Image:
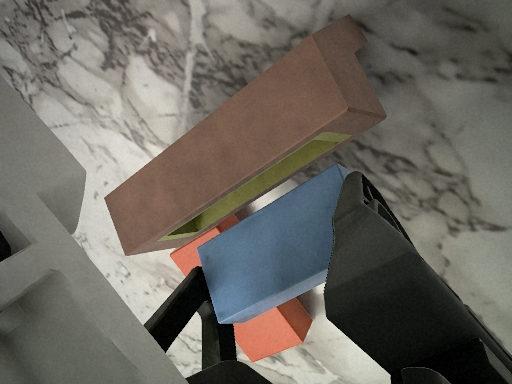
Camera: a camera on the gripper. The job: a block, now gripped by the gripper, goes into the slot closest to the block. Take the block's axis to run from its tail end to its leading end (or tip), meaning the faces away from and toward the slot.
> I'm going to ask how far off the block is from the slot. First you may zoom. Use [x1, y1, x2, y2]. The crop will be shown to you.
[130, 94, 420, 384]
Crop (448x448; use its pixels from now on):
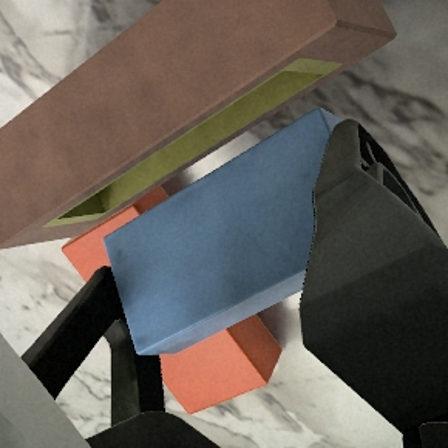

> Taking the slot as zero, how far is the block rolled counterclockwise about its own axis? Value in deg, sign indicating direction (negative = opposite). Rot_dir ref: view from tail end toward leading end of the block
-5.9

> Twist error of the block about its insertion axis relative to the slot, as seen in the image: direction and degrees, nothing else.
clockwise 5.9°

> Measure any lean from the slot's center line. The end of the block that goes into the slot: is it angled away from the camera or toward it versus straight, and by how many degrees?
Away from the camera, 10.8°

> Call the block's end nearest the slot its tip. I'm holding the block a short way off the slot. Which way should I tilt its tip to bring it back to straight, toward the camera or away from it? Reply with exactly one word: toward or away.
toward

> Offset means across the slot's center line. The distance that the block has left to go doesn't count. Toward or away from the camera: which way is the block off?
Away from the camera

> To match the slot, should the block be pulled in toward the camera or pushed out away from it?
Pulled in
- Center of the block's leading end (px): [220, 181]
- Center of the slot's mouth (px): [182, 151]
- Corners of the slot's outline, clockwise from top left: [55, 219], [284, 70], [324, 74], [105, 212]
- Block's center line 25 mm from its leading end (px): [258, 285]
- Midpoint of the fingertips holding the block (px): [233, 214]
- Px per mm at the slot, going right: 5.0
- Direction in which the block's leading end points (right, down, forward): [-0.31, -0.86, 0.41]
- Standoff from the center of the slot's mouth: 4.5 mm
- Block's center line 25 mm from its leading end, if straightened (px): [266, 285]
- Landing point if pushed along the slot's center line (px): [211, 163]
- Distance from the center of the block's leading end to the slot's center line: 21.5 mm
